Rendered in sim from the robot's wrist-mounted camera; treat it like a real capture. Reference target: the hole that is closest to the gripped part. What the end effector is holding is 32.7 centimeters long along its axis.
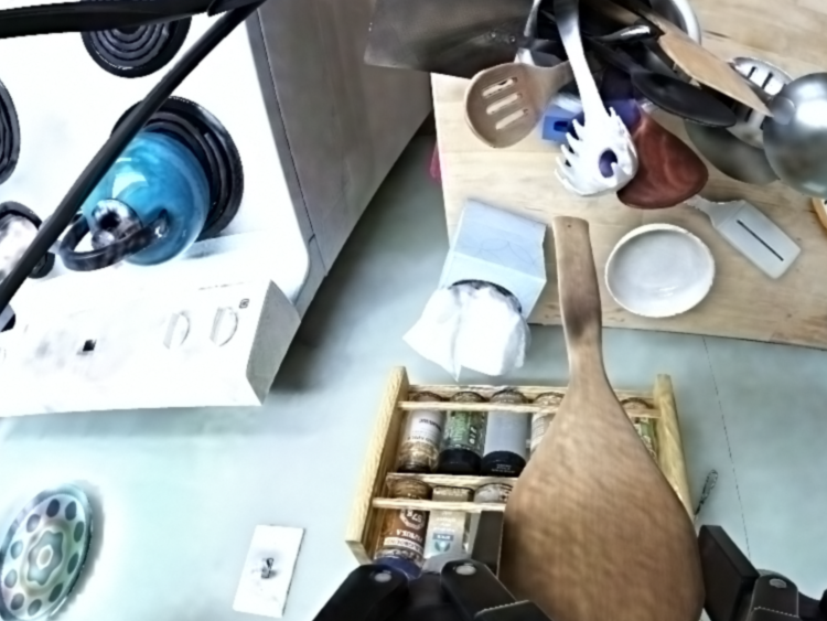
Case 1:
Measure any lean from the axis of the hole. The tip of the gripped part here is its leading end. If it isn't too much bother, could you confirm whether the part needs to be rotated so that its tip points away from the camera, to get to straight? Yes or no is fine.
No
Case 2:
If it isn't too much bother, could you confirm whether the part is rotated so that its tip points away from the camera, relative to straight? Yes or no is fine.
Yes
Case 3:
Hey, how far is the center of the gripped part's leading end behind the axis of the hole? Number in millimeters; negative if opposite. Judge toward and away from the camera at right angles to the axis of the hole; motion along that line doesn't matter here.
2.0
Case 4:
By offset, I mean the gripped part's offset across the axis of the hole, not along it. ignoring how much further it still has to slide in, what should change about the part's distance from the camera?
make it closer
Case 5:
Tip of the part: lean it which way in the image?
Right
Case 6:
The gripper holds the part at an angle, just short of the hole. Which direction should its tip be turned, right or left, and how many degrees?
Right, 2 degrees
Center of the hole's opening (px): [568, 127]
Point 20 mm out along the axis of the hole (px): [568, 132]
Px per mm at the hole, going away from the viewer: 0.8
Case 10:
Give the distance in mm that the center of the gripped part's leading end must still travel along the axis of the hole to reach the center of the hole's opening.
Unclear at this size: probably 174 to 235 mm. A closer look would settle it.
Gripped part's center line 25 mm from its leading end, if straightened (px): [570, 237]
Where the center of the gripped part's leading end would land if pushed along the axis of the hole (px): [565, 129]
